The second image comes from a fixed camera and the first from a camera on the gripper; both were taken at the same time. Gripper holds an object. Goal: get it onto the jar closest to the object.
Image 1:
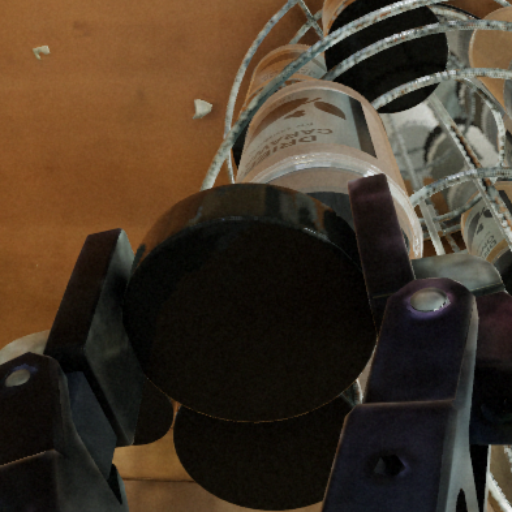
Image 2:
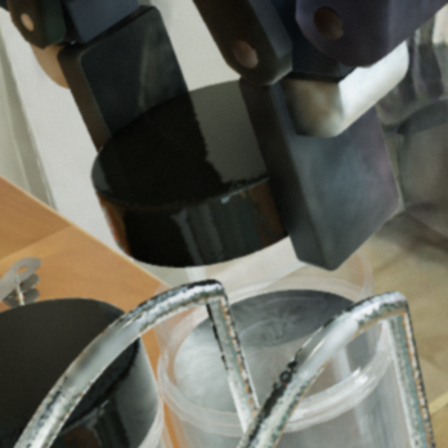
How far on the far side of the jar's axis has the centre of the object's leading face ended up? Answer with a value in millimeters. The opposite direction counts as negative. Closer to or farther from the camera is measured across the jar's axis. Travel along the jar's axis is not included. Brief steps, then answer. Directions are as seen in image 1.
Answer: Image 1: leading end at (251, 290), jar at (323, 279)
Image 2: leading end at (225, 193), jar at (259, 286)
Let g be the gap along the axis, d the offset away from image 1's camera, and s the offset to the right in image 1
s ≈ -13.5 mm
In image 1 it looks 1.5 mm out along the axis: 0.47 g + 0.88 d + 0.08 s = 1.5
In image 2 it looks 17.9 mm out along the axis: 0.86 g - 0.2 d - 0.47 s = 17.9
Solving: g = 12.6 mm, d = -3.8 mm
Answer: -3.8
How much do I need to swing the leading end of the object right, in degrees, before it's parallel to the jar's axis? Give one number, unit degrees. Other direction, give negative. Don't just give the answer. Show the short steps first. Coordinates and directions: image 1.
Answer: Leading end at (251, 290)
10 mm back along its center line: (250, 322)
If it were straight, that would be at (247, 317)
The difference has a component of 2.8 px right
At about 5.85 px/mm, that's 2.8 / 5.85 = 0.5 mm
Its tail end leans asin(0.5 / 10) = 3° that way, so its leading end points left
Answer: 3
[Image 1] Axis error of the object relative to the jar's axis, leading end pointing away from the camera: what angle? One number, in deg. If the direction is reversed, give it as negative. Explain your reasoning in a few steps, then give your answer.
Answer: Leading end at (251, 290)
10 mm back along its center line: (250, 322)
If it were straight, that would be at (247, 317)
The difference has a component of 4.7 px farther from the camera
At about 4.97 px/mm, that's 4.7 / 4.97 = 0.9 mm
Its tail end leans asin(0.9 / 10) = 5° that way, so its leading end points closer to the camera
Answer: -5
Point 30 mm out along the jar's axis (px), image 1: (326, 363)
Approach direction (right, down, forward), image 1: [-0.01, -0.26, 0.96]
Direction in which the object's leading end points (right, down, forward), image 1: [-0.06, -0.36, 0.93]
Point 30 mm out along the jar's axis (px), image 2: (221, 133)
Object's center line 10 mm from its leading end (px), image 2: (209, 148)
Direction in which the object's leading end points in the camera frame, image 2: [0.28, 0.85, 0.45]
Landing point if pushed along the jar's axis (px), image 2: (239, 251)
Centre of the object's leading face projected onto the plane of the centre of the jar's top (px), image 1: (256, 259)
